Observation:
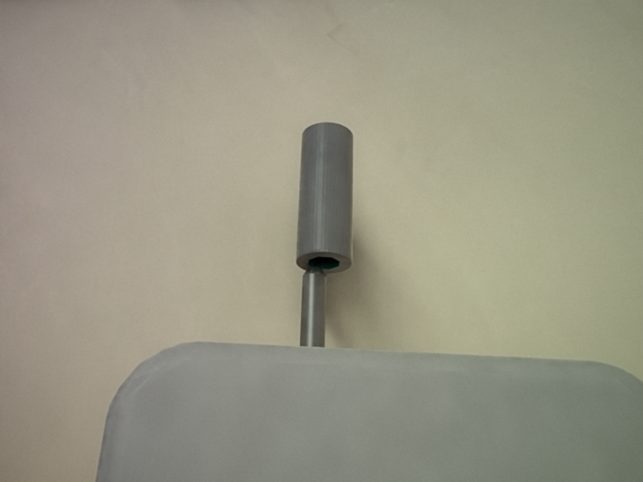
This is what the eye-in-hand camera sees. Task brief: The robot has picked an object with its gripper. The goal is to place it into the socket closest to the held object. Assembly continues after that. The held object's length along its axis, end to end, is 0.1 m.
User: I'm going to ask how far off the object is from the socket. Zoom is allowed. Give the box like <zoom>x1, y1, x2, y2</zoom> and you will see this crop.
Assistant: <zoom>230, 230, 370, 370</zoom>
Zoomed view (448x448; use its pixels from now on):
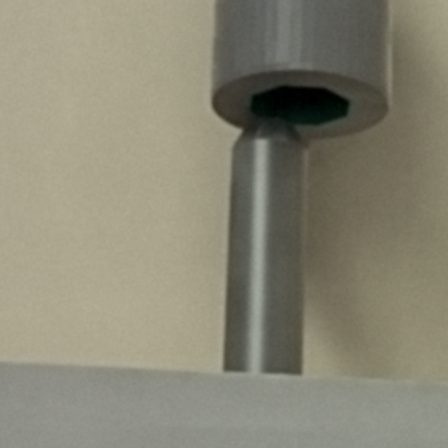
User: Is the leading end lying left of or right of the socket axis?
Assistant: Left
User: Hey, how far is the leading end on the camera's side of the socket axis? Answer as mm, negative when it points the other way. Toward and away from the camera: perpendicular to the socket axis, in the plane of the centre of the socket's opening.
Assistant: -3.7
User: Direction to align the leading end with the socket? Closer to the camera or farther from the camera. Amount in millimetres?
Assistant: 3.7 mm closer
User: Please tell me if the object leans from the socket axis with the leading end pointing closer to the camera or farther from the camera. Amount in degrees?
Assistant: 0°
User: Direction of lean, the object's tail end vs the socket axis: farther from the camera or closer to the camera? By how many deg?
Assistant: 0°
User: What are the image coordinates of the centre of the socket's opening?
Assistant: (300, 106)
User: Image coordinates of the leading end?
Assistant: (270, 124)
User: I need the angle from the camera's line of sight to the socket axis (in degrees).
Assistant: 67
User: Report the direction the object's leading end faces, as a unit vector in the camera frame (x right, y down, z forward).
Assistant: [0.03, -0.90, 0.43]
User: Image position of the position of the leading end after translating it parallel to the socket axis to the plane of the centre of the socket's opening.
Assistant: (270, 120)
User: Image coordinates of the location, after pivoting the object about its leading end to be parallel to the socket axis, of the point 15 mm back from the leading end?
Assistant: (264, 277)
